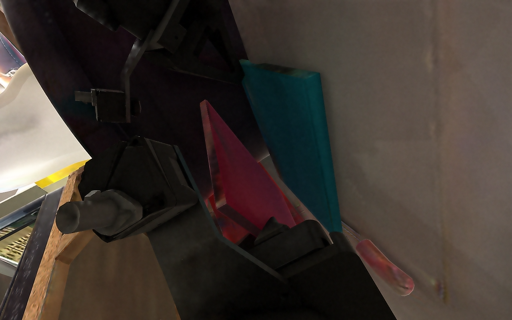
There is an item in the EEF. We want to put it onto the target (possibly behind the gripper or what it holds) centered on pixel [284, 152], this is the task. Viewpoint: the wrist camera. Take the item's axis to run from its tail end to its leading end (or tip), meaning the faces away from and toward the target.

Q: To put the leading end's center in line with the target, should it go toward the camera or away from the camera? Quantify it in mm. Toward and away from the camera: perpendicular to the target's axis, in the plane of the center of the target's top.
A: Hard to tell from this view: probably between 3 mm away and 23 mm away. I'd look again from closer, or from another side.
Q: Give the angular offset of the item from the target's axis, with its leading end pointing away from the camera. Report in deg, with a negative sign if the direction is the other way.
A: -14
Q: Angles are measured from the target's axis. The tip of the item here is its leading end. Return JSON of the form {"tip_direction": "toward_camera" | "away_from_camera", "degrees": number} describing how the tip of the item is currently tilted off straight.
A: {"tip_direction": "toward_camera", "degrees": 14}
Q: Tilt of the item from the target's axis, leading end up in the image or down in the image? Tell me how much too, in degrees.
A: 1 degree up
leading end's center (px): (267, 192)
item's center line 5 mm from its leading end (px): (263, 194)
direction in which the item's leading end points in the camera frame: [0.85, -0.52, -0.13]
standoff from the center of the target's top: 43 mm
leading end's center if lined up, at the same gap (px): (253, 169)
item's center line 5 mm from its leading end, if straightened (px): (263, 194)
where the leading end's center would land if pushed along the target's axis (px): (299, 173)
